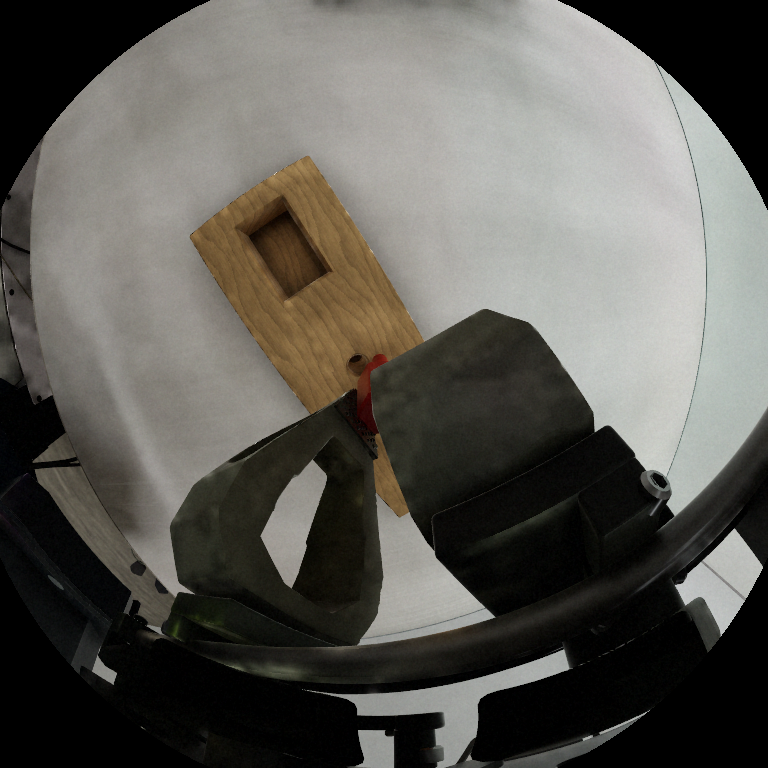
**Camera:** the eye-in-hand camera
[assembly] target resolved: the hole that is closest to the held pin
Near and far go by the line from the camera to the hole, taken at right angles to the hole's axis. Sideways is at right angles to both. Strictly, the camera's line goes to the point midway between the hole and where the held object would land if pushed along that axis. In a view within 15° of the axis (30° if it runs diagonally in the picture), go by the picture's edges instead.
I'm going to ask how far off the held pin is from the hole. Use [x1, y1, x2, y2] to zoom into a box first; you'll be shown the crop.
[320, 310, 420, 410]
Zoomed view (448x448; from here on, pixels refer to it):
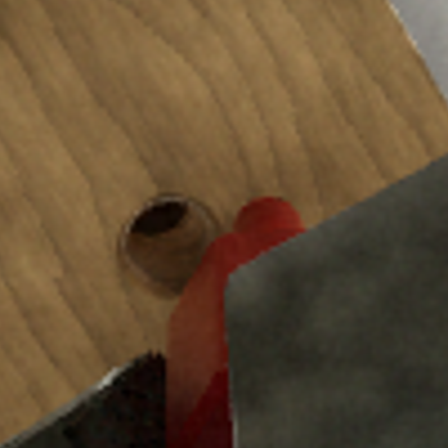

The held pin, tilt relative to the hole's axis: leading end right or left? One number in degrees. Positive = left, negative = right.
-11

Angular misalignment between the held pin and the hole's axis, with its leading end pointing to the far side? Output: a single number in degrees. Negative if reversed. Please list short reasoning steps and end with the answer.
Leading end at x=264, y=209
10 mm back along its center line: x=270, y=253
If it were straight, that would be at x=283, y=233
The difference has a component of 11.6 px to the far side
At about 10.28 px/mm, that's 11.6 / 10.28 = 1.1 mm
Its back end leans asin(1.1 / 10) = 6° that way, so its leading end points to the near side
=> -6

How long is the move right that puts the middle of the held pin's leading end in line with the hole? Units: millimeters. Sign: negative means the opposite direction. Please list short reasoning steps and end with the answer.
Leading end at x=264, y=209, hole at x=171, y=247
Gap along the axis ≈ 1.7 mm
Pushed straight in, it lands at x=261, y=205
Its miss has a component of 99.4 px right
Scale that way ≈ 9.93 px/mm
Offset = 99.4 / 9.93 = 10.0 mm
=> -10.0

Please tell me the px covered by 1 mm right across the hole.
9.9

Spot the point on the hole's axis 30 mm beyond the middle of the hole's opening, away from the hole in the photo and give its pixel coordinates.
x=211, y=343

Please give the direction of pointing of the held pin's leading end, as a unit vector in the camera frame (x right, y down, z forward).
[-0.07, -0.49, 0.87]
